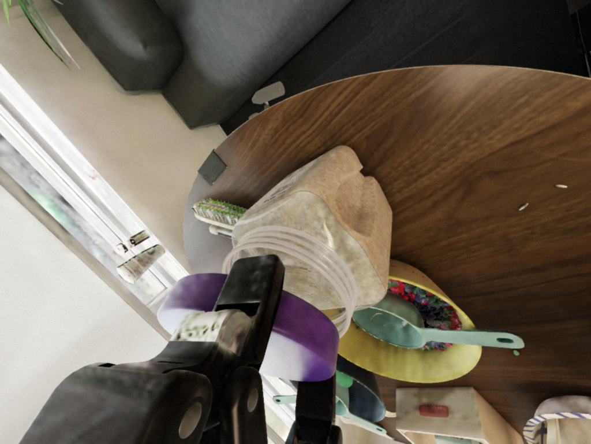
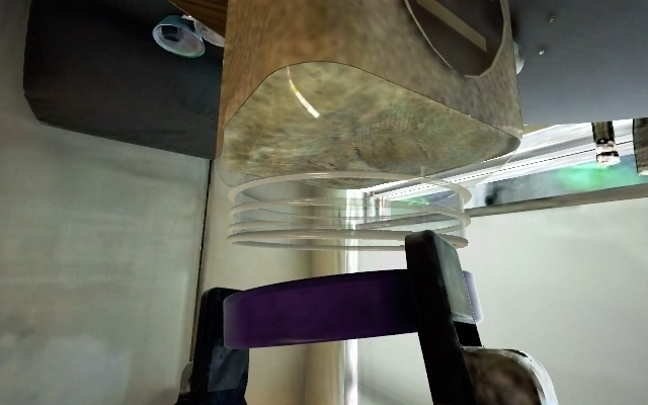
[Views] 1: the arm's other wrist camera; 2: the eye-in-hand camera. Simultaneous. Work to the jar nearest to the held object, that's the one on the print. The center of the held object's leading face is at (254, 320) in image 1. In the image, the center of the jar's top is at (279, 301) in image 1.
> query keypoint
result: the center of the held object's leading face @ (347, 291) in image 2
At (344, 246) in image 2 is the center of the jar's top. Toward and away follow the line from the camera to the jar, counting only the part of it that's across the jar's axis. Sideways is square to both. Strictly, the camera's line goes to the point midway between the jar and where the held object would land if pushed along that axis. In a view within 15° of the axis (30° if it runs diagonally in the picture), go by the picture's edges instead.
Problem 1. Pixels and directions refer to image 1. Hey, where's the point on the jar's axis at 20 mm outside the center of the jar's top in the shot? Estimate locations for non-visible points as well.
(264, 330)
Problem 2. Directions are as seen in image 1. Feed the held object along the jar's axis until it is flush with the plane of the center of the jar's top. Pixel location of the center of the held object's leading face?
(268, 296)
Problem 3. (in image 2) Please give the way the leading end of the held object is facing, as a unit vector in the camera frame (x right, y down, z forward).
[-0.09, -0.92, 0.38]
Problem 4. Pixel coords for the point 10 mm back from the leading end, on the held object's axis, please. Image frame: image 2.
(351, 317)
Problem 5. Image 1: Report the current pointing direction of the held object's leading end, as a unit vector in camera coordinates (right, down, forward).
[0.23, -0.68, 0.70]
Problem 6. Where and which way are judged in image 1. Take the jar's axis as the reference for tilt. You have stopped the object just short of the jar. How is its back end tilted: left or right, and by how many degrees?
Right, 12°
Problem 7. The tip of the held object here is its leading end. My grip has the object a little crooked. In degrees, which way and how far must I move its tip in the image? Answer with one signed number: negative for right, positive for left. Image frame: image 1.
-12°
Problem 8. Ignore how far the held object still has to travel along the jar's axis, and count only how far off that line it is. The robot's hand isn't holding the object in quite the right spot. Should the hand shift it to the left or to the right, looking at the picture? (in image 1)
It should shift it to the right.
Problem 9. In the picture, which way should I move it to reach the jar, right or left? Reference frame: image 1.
right
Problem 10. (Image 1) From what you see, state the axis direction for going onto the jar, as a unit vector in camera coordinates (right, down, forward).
[0.37, -0.51, 0.77]
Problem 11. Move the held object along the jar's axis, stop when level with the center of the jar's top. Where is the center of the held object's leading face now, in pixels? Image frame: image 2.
(347, 247)
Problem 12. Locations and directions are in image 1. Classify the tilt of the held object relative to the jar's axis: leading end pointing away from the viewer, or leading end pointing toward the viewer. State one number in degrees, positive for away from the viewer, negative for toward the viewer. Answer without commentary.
-7
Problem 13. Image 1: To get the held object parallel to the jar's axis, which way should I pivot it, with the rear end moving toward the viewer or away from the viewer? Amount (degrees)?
7° toward
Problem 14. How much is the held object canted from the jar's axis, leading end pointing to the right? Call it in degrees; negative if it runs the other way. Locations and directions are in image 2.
-7
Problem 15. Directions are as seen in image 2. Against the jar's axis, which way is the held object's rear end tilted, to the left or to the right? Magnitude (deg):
7° right
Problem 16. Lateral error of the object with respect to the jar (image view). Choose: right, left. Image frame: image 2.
Right
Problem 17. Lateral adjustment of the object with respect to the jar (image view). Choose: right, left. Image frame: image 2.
Left
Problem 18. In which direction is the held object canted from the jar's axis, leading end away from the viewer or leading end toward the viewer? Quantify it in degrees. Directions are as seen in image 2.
11° away
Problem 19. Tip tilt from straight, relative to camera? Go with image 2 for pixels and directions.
11° away from the camera.
